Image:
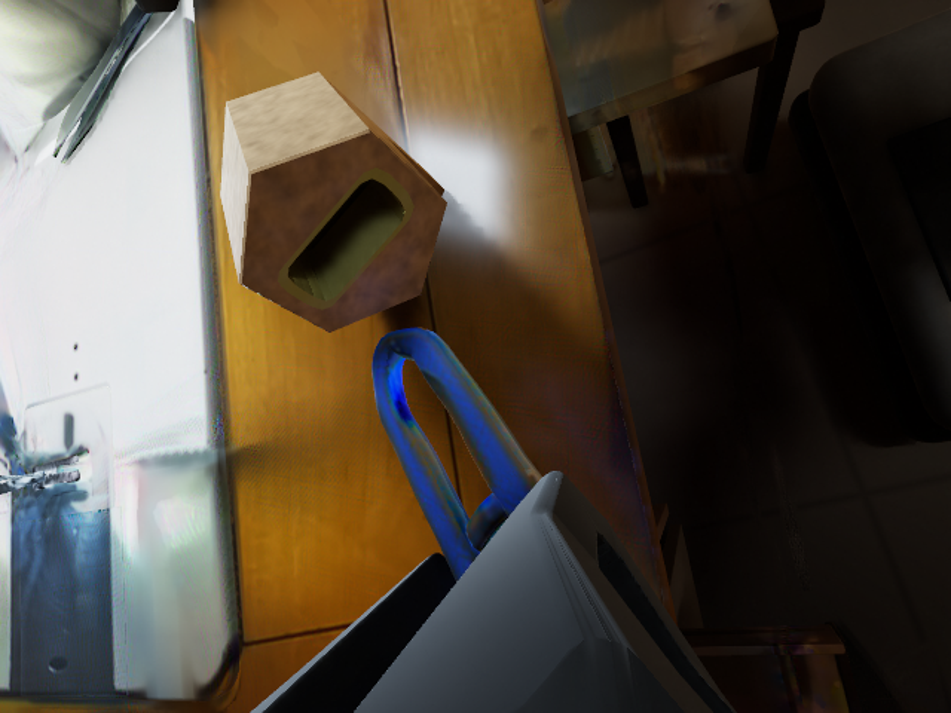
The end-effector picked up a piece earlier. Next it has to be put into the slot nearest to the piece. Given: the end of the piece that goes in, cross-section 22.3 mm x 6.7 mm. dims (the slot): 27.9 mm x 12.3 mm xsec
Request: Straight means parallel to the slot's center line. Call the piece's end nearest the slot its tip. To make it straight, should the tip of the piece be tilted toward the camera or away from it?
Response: The tip should be tilted 18° away from the camera.

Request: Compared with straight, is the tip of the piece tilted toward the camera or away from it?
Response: The tip is tilted 18° toward the camera.

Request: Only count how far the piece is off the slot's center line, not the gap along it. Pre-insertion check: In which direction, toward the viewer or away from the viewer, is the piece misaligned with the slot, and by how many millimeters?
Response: Away from the viewer, 19 mm

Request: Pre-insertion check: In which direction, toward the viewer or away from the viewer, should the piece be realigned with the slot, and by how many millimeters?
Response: Toward the viewer, 19 mm

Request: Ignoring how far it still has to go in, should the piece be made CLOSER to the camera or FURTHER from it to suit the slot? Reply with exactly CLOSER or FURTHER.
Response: CLOSER
